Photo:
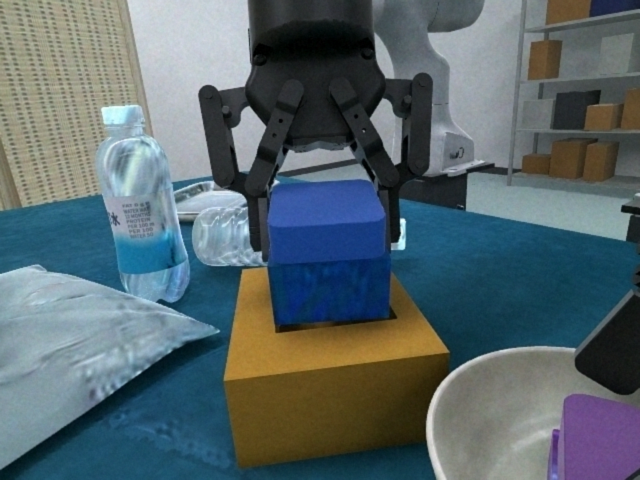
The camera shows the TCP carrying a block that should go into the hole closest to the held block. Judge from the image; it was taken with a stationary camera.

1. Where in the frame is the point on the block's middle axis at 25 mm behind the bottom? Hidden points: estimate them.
[326, 252]

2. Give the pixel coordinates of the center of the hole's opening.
[329, 298]

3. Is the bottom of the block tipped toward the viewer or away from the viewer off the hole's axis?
away

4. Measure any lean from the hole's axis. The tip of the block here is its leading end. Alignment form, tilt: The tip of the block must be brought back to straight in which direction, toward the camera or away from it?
The tip must be brought back 9° toward the camera.

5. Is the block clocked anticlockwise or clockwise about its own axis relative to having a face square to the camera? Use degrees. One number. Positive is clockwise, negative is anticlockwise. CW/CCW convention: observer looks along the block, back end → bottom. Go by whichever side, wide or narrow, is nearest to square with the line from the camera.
-2

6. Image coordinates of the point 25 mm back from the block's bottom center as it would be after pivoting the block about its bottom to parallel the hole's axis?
[325, 249]

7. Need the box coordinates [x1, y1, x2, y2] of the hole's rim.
[274, 271, 398, 333]

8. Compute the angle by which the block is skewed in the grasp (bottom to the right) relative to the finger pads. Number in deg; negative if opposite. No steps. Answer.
0

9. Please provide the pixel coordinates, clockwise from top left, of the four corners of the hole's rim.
[274, 281], [370, 271], [398, 318], [275, 333]

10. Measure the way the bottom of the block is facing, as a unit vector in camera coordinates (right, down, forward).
[0.05, 0.88, 0.48]

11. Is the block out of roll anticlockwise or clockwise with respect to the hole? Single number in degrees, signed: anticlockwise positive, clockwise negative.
-5

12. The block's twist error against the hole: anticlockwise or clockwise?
The twist error is clockwise.

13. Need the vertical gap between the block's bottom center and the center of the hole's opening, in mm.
6.4

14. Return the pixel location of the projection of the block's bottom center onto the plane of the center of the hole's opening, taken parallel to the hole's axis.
[329, 297]

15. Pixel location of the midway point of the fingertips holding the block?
[326, 254]

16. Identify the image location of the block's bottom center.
[328, 287]

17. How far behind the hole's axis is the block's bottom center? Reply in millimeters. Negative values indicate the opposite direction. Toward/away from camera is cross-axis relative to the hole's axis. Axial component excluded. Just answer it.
1.0

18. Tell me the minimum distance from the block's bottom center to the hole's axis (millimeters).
1.0
